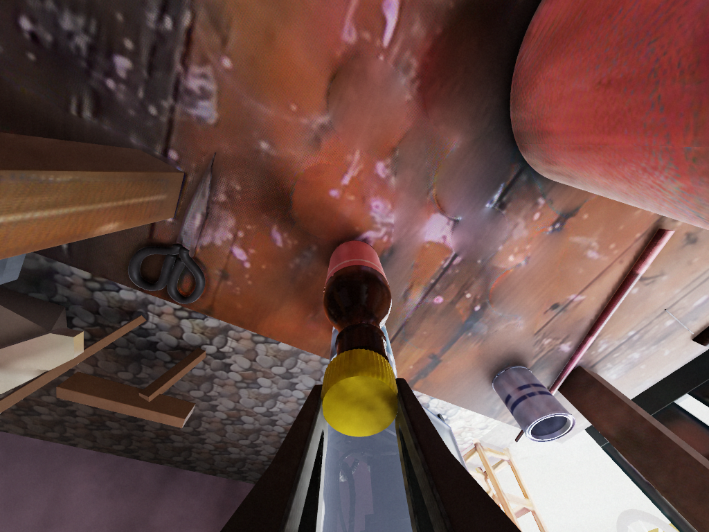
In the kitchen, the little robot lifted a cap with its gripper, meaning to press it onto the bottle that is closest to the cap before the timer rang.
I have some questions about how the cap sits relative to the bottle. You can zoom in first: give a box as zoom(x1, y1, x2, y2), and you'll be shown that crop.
zoom(300, 330, 400, 430)
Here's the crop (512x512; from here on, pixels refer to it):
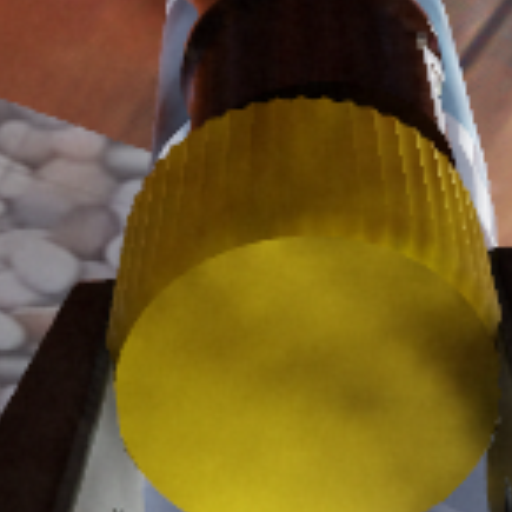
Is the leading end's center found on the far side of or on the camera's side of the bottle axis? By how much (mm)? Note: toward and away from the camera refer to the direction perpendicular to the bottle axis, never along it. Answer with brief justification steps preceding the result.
Leading end at (302, 251), bottle at (321, 186)
Gap along the axis ≈ 6.2 mm
Pushed straight on, it lands at (299, 192)
Its miss has a component of 4.1 px away from the camera
Scale that way ≈ 7.86 px/mm
Offset = 4.1 / 7.86 = 0.5 mm
Answer: 0.5 mm to the far side
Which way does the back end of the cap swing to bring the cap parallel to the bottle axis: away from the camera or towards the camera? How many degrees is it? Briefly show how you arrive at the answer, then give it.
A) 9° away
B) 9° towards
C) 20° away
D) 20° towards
Leading end at (302, 251)
10 mm back along its center line: (306, 351)
If it were straight, that would be at (309, 365)
The difference has a component of 13.0 px towards the camera
At about 8.47 px/mm, that's 13.0 / 8.47 = 1.5 mm
Its back end leans asin(1.5 / 10) = 9° that way, so its leading end points away from the camera
Answer: A
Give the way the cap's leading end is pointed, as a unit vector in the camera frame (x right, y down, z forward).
[-0.01, -0.25, 0.97]
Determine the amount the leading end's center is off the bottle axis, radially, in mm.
2.1
